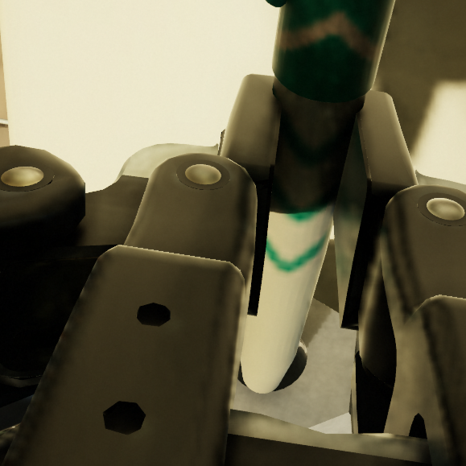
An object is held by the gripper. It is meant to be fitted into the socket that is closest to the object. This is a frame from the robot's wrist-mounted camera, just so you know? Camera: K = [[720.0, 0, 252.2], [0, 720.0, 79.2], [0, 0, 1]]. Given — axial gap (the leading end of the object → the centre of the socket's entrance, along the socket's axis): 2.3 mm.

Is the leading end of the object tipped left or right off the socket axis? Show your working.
Leading end at (261, 376)
50 mm back along its center line: (292, 221)
If it were straight, that would be at (231, 211)
The difference has a component of 57.6 px right
At about 5.51 px/mm, that's 57.6 / 5.51 = 10.5 mm
Its back end leans asin(10.5 / 50) = 12° that way, so its leading end points left
Final answer: left

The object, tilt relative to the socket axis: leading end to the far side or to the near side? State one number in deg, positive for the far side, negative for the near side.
+5

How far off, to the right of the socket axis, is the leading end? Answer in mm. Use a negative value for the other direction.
-2.4

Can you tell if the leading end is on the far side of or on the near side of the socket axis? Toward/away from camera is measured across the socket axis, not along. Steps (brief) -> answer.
Leading end at (261, 376), socket at (268, 356)
Gap along the axis ≈ 2.3 mm
Pushed straight in, it lands at (262, 382)
Its miss has a component of 24.0 px to the near side
Scale that way ≈ 3.89 px/mm
Offset = 24.0 / 3.89 = 6.2 mm
Final answer: near side

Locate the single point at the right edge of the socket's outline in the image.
(306, 349)

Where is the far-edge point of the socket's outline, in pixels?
(263, 325)

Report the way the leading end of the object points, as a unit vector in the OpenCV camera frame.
[-0.10, 0.80, 0.59]
